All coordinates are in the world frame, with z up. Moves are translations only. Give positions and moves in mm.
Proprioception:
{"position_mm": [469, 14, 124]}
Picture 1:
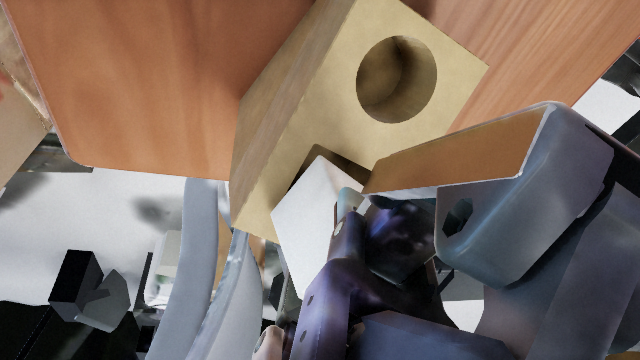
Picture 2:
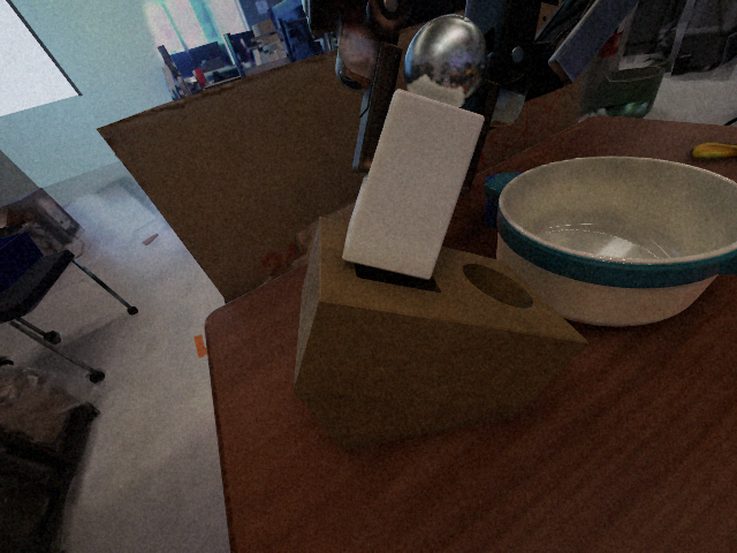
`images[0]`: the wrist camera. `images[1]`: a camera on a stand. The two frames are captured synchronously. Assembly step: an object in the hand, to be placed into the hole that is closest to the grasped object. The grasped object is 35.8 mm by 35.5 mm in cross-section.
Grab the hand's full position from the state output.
[469, 14, 124]

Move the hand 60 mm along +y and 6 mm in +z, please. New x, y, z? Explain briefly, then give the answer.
Now at [469, 14, 124]
Move by [0, 60, 6]
x: 469 + 0 = 469
y: 14 + 60 = 74
z: 124 + 6 = 130
Answer: [469, 74, 130]
